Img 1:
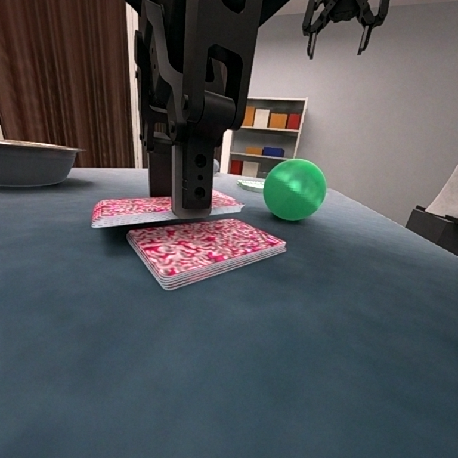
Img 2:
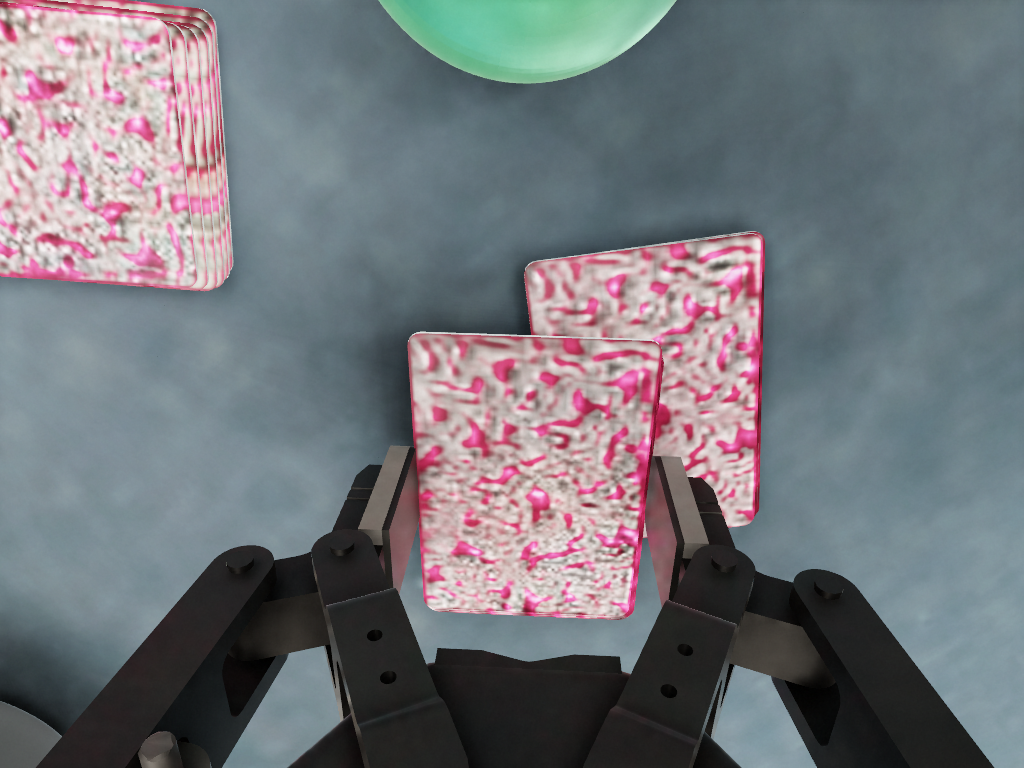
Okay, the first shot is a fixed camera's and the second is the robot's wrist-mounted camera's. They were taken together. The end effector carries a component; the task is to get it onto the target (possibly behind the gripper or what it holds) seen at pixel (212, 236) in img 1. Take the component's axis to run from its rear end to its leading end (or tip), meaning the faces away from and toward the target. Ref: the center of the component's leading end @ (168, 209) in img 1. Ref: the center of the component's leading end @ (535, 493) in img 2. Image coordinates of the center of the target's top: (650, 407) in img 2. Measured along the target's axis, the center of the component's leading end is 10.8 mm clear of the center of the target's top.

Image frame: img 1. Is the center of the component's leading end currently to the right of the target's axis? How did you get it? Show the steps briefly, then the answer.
Leading end at (168, 209), target at (212, 236)
Gap along the axis ≈ 10.8 mm
Pushed straight on, it lands at (167, 223)
Its miss has a component of 44.7 px left
Scale that way ≈ 1.48 px/mm
Offset = 44.7 / 1.48 = 30.2 mm
Answer: No
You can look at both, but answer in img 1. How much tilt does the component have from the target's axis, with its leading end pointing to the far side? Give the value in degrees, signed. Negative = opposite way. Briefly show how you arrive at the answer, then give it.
If it were straight, the component would be seen about 75° from end-on
It's seen about 79° from end-on
Its rear end leans 79 - 75 = 4° to the far side, so its leading end points to the near side
Answer: -4
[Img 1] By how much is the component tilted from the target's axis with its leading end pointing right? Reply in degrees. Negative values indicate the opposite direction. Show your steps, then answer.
Leading end at (168, 209)
10 mm back along its center line: (167, 195)
If it were straight, that would be at (168, 195)
The difference has a component of 1.3 px left
At about 1.51 px/mm, that's 1.3 / 1.51 = 0.9 mm
Its rear end leans asin(0.9 / 10) = 5° that way, so its leading end points right
Answer: 5
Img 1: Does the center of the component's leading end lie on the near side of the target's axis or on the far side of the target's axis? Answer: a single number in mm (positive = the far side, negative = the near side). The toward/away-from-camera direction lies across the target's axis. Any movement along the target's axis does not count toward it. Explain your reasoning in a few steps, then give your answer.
Img 1: leading end at (168, 209), target at (212, 236)
Img 2: leading end at (535, 493), target at (650, 407)
Let g be the gap along the axis, d the offset away from img 1's camera, and s the offset to the right in img 1
s ≈ -30.2 mm
In img 1 it looks 16.6 mm out along the axis: 0.93 g + 0.37 d + 0.05 s = 16.6
In img 2 it looks 8.9 mm out along the axis: 0.51 g - 0.64 d - 0.57 s = 8.9
Solving: g = 10.9 mm, d = 21.6 mm
Answer: 21.6
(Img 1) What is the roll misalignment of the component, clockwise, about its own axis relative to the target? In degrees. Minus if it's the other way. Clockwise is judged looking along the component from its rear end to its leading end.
7
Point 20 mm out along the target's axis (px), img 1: (214, 207)
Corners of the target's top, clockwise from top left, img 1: (126, 230), (233, 218), (289, 242), (163, 278)
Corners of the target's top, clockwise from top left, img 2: (522, 261), (765, 230), (755, 526), (556, 550)
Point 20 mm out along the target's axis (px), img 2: (667, 445)
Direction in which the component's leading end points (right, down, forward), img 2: [0.05, -0.49, 0.87]
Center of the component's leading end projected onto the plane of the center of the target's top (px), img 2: (532, 471)
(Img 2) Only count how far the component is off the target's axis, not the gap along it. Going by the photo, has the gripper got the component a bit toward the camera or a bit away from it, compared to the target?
A bit away from the camera, 10.6 mm.
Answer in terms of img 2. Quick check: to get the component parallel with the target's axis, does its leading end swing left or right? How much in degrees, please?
5 deg left
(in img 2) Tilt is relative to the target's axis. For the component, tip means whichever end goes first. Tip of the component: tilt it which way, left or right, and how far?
5° to the left
